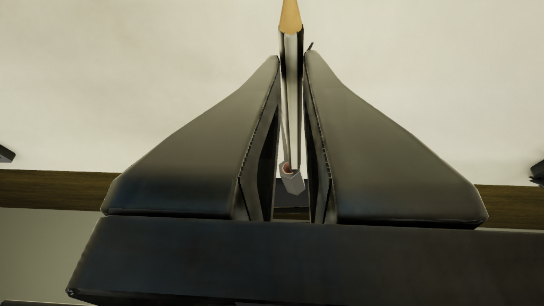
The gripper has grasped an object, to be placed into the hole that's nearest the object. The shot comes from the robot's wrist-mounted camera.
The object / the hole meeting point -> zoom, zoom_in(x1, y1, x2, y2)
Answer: zoom_in(240, 110, 340, 210)
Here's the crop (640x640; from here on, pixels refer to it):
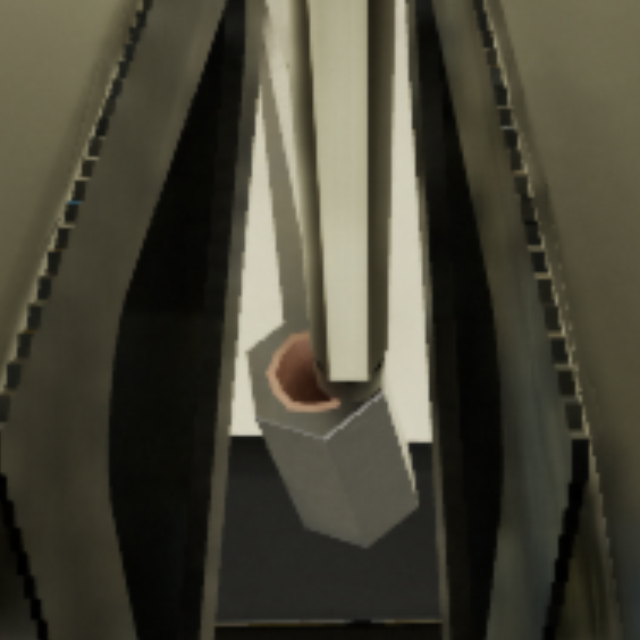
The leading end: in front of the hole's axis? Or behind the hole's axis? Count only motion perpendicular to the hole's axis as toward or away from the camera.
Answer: In front
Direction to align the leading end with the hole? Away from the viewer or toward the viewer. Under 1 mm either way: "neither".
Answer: Away
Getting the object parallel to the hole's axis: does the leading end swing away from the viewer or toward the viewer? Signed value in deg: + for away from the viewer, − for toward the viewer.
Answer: -8
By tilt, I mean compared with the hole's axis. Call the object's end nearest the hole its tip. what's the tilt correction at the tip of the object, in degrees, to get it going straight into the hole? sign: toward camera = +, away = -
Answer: +8°
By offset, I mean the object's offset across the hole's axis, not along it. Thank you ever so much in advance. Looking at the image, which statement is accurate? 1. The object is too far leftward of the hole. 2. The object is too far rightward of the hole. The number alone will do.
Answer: 2
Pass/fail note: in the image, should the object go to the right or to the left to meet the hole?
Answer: To the left
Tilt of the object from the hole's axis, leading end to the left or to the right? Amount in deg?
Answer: 6° left
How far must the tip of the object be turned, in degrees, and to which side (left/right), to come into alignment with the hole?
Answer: 6 degrees, right
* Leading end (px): (349, 373)
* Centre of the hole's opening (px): (313, 370)
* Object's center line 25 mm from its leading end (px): (347, 280)
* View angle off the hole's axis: 28°
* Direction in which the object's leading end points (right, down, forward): [0.08, 0.40, 0.91]
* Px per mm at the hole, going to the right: 9.1
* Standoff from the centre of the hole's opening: 2 mm
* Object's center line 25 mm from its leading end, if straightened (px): (311, 258)
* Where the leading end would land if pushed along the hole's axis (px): (352, 381)
